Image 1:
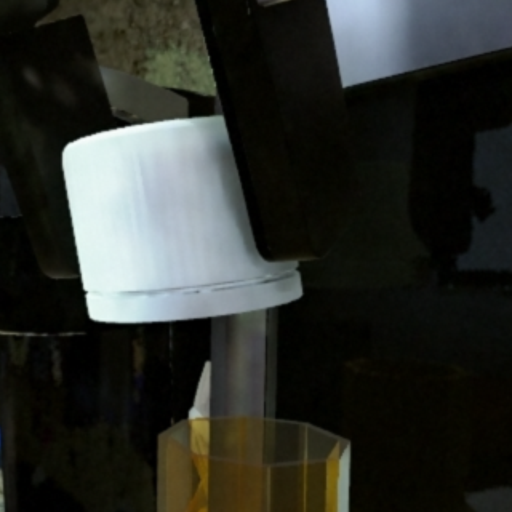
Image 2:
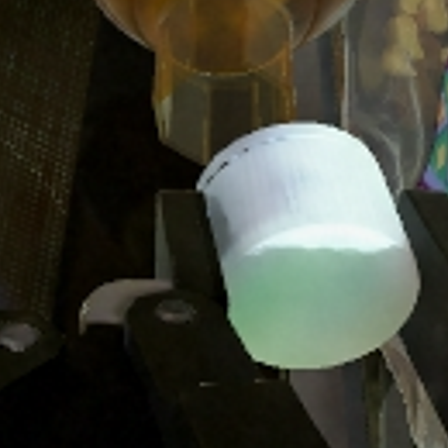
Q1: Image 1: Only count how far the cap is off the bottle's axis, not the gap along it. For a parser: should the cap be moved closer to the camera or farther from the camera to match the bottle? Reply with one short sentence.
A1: It should be moved closer to the camera.
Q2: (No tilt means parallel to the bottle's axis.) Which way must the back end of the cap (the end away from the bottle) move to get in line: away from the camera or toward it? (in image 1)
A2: Away from the camera
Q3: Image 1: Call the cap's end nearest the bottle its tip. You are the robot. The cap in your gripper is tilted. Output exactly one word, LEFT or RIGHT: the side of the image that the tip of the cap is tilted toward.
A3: RIGHT
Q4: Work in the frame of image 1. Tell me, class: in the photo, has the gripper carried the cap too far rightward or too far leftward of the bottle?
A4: It has carried it too far leftward.
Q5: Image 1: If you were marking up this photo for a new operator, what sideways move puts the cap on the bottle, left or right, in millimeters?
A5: Right, 8.5 mm
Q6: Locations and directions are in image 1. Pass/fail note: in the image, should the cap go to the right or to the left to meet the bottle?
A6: To the right
